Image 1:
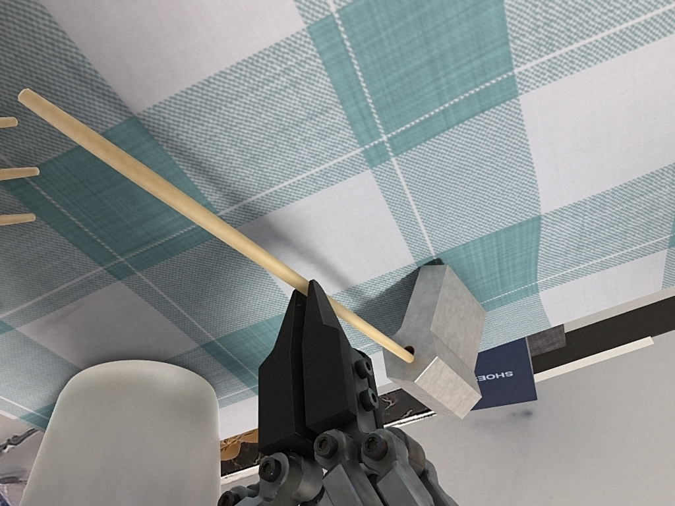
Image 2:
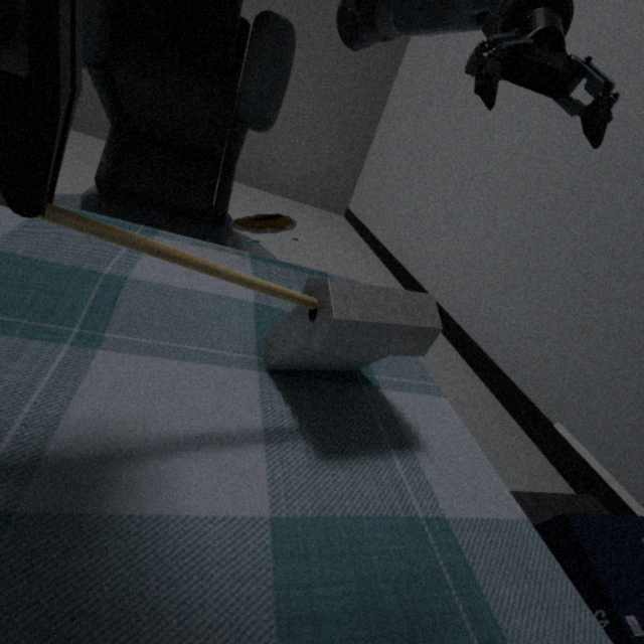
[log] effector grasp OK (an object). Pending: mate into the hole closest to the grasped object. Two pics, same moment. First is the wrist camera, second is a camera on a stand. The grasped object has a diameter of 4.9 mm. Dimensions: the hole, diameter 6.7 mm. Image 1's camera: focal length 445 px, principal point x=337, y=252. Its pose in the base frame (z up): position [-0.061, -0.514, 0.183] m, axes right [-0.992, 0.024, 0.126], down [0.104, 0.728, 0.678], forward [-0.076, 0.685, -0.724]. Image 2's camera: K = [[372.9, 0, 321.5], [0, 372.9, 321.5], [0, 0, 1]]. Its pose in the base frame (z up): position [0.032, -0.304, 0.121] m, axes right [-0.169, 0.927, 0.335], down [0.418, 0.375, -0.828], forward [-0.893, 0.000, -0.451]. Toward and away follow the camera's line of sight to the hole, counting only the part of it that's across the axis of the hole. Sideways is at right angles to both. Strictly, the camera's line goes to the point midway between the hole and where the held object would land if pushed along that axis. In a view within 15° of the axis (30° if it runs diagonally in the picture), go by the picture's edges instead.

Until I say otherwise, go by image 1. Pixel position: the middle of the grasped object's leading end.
x=409, y=358
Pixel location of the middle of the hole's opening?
x=408, y=352
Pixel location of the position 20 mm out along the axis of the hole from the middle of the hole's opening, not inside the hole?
x=389, y=336
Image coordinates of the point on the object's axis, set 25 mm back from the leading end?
x=390, y=345
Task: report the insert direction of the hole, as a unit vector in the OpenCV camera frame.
[0.58, 0.54, 0.61]
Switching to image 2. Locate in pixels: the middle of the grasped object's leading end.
x=314, y=304
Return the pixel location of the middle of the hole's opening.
x=312, y=313
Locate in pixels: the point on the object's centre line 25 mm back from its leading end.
x=261, y=286
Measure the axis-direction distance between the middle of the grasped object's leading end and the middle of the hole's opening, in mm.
0.4
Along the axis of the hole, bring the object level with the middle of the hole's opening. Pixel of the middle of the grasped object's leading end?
x=315, y=304
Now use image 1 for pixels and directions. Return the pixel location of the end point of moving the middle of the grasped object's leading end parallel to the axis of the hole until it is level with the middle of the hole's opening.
x=410, y=358
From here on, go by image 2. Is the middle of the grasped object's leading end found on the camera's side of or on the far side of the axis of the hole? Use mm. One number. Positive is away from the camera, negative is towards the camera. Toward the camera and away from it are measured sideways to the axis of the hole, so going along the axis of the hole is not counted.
-1.9
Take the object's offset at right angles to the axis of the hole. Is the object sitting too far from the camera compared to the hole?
No
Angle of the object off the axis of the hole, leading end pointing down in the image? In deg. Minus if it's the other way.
11
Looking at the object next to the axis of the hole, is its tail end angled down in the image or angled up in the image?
Up
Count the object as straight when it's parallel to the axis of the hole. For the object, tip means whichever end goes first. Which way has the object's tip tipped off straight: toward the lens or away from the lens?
Away from the lens, by 2°.
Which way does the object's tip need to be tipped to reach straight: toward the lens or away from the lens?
Toward the lens, by 2°.
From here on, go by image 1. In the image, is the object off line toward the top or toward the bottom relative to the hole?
Toward the bottom
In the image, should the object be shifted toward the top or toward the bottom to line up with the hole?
Toward the top
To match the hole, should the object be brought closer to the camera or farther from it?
Farther
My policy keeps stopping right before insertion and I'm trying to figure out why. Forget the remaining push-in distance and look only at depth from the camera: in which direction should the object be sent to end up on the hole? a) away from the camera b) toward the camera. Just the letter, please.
a
